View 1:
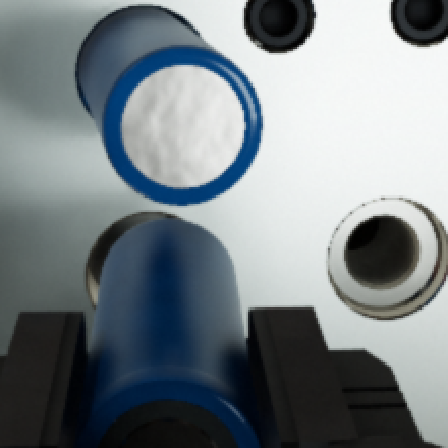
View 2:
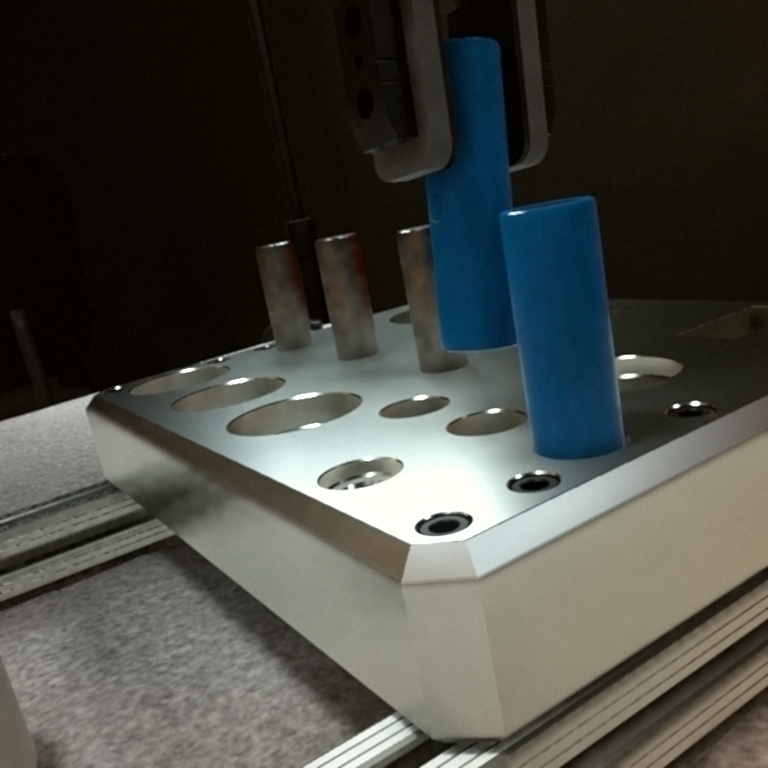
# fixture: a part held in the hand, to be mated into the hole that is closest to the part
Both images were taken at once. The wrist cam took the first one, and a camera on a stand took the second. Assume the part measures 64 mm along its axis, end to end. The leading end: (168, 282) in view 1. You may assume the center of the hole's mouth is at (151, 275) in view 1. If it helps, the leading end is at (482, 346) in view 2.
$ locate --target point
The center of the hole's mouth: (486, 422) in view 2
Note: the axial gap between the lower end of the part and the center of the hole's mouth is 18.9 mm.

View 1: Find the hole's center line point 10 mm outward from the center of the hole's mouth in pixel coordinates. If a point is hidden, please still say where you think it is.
(158, 293)

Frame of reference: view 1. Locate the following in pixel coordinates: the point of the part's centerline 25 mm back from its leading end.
(168, 340)

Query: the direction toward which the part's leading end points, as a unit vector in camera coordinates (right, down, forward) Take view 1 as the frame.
[0.02, -0.25, 0.97]

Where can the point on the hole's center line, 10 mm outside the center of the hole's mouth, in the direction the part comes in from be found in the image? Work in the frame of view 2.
(479, 381)

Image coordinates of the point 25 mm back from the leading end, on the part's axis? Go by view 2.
(472, 233)

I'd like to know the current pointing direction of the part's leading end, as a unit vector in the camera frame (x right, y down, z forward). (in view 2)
[0.11, 0.98, 0.16]

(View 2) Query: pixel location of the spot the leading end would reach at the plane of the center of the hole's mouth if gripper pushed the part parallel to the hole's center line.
(495, 425)

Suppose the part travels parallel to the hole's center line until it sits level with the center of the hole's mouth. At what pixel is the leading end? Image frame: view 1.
(154, 249)

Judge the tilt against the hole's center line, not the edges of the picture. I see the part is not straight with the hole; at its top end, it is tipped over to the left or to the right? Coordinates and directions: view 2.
It is tipped to the right.

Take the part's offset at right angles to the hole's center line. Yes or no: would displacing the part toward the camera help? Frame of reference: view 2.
No

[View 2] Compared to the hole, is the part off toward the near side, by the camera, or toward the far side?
Toward the near side, 3.4 mm.

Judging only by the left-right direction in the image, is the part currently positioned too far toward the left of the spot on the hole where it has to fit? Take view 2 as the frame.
No

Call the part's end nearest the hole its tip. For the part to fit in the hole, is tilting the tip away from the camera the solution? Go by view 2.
Yes

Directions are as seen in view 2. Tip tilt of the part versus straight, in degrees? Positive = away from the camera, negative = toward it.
-5°

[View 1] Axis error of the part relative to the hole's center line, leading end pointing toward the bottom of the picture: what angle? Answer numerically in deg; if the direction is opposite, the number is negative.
-1
